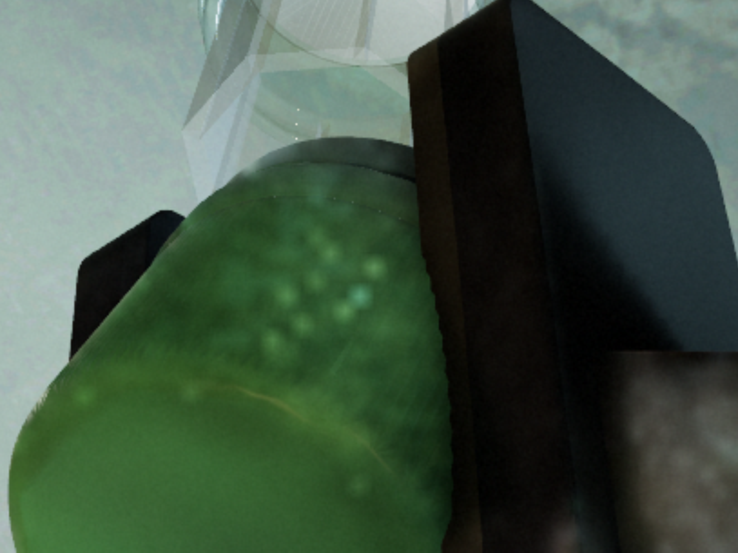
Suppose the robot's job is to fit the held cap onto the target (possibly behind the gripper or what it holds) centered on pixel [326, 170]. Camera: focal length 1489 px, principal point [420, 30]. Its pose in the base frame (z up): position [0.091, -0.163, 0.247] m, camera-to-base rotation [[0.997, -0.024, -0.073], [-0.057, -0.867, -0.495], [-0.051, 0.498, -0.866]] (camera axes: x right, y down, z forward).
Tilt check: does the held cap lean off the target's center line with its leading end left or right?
Right
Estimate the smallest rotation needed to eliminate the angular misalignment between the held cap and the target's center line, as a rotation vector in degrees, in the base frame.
[6, 14, 0]
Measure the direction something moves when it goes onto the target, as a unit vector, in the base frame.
[0.00, 0.00, -1.00]
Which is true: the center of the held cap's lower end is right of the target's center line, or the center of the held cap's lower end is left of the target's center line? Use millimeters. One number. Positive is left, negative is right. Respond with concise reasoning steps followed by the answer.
Leading end at [380, 315], target at [326, 170]
Gap along the axis ≈ 14.8 mm
Pushed straight on, it lands at [395, 175]
Its miss has a component of 69.5 px right
Scale that way ≈ 14.31 px/mm
Offset = 69.5 / 14.31 = 4.9 mm
Answer: -4.9
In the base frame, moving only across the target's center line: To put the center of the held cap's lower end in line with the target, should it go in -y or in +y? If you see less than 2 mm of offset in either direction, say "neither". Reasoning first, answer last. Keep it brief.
Move right ≈ -4.9 mm, along [0.98, -0.20, 0.00]
Move away from the camera ≈ 0.4 mm, along [-0.20, -0.98, 0.00]
y: -4.9 × -0.2 + 0.4 × -0.98 = 0.6 mm
Answer: neither
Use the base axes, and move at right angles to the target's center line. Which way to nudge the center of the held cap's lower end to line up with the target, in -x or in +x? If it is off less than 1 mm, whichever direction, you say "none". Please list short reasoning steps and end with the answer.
Move right ≈ -4.9 mm, along [0.98, -0.20, 0.00]
Move away from the camera ≈ 0.4 mm, along [-0.20, -0.98, 0.00]
x: -4.9 × 0.98 + 0.4 × -0.2 = -4.9 mm
Answer: -x
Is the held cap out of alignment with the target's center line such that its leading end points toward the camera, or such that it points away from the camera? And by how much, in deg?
3 deg away
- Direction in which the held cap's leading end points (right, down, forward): [0.30, -0.39, 0.87]
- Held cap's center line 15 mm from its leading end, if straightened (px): [358, 504]
